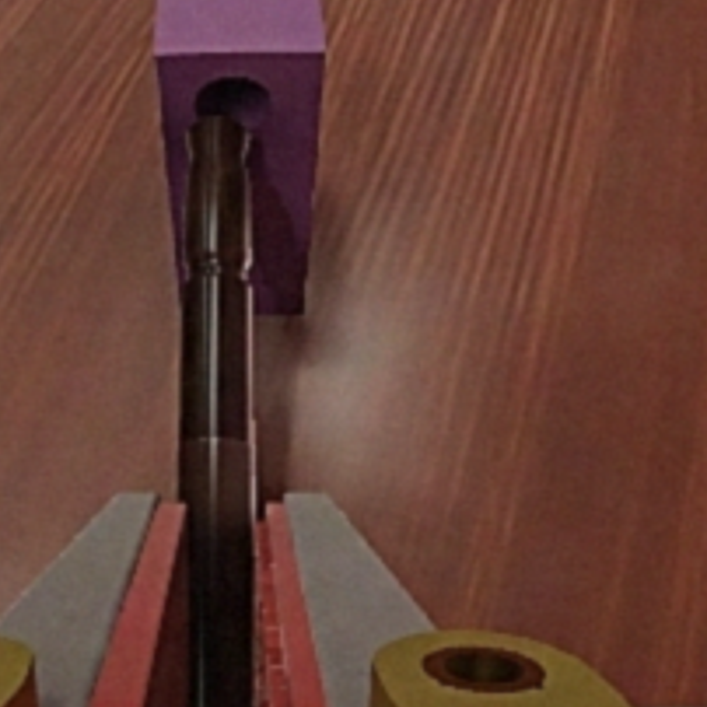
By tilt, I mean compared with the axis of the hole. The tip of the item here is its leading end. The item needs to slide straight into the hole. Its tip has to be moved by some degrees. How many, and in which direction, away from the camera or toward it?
13 degrees, away from the camera.
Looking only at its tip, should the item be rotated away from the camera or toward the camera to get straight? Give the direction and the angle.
Away from the camera, 13°
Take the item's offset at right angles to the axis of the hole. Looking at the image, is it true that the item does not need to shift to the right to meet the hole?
No
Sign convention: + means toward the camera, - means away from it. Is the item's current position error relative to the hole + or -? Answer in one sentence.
The error is -.
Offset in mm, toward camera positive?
-3.0 mm
